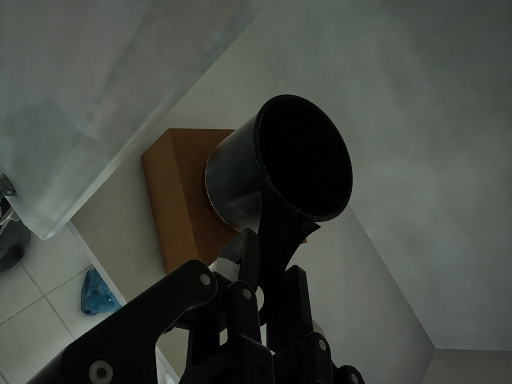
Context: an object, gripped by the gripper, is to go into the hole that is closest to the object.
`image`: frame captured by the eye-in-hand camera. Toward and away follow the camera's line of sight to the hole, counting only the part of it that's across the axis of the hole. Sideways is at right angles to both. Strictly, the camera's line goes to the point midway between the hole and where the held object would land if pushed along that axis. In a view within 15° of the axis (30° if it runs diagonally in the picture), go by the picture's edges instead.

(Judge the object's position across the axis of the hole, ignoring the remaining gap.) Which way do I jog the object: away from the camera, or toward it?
away
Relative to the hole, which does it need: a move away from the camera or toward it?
away
